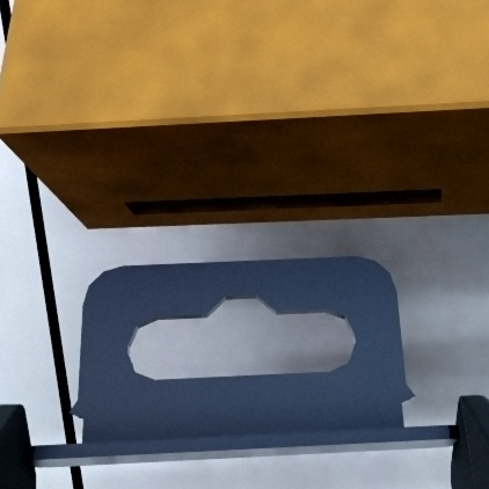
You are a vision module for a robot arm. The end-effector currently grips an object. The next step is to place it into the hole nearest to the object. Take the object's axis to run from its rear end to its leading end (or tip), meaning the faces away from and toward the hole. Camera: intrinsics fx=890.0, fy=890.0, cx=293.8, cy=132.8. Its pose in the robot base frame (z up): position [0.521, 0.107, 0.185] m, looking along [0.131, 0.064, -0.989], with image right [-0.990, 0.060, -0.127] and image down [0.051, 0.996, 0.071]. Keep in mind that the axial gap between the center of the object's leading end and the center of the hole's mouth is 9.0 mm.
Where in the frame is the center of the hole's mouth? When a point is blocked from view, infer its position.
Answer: [281, 202]

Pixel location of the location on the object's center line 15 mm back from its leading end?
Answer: [243, 376]

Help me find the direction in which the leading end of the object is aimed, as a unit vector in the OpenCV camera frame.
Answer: [-0.05, -0.90, 0.43]

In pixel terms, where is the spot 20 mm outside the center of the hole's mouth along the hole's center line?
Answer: [278, 346]

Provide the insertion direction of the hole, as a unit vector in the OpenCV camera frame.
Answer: [0.01, -0.89, 0.45]

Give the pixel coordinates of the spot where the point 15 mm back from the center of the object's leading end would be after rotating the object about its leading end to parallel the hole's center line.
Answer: [235, 376]

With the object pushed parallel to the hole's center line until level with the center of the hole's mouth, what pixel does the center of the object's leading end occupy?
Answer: [242, 200]

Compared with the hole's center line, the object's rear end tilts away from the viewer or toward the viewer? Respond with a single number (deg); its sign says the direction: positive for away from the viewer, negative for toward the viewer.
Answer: 1

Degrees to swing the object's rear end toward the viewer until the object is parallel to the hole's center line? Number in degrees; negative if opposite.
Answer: 1

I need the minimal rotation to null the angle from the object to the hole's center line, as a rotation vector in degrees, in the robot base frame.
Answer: [2, 2, -3]

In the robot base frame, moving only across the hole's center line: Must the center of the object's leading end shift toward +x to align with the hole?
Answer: No

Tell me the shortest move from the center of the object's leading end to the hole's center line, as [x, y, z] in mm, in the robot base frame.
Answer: [-5.2, 0.6, -1.0]

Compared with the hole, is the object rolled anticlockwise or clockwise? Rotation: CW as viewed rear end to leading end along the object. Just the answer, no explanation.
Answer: Clockwise

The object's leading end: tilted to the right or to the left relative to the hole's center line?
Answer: Left

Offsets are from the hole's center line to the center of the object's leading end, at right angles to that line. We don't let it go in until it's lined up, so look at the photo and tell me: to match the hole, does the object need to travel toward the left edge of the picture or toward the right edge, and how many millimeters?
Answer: Toward the right edge, 5.4 mm

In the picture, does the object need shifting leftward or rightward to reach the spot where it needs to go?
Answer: It needs shifting rightward.

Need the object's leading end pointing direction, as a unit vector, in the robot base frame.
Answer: [0.06, -0.87, -0.49]

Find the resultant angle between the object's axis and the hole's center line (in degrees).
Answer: 4
